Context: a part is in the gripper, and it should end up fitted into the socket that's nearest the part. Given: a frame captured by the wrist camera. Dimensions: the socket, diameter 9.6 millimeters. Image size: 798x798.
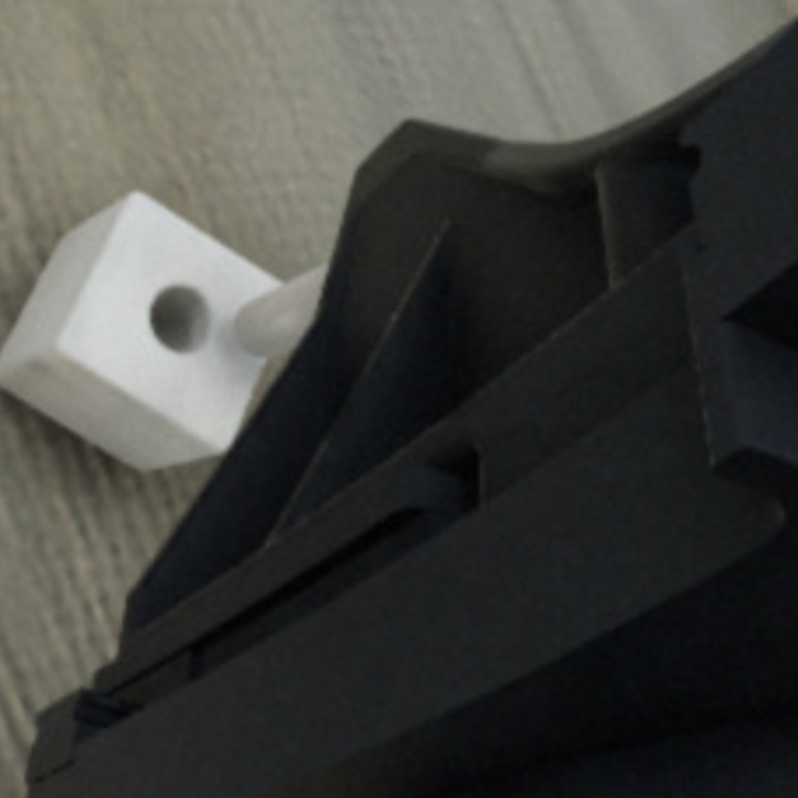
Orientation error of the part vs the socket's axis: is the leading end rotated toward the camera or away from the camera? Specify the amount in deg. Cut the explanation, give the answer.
away, 2.4 deg
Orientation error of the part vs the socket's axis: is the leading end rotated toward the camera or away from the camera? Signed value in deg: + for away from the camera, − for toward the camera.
2.4
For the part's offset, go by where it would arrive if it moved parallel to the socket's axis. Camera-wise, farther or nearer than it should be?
Farther
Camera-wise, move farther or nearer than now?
Nearer
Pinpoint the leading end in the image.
(259, 329)
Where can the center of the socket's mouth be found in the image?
(182, 318)
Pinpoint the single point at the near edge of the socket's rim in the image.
(153, 330)
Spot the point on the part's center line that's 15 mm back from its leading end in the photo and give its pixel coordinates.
(309, 307)
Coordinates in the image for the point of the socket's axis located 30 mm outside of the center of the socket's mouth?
(290, 271)
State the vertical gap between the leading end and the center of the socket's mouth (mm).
2.9 mm
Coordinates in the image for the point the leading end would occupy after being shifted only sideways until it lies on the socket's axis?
(192, 314)
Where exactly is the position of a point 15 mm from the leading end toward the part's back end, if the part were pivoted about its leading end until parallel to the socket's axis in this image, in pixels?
(314, 307)
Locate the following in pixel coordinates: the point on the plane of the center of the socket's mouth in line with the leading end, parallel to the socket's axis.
(249, 333)
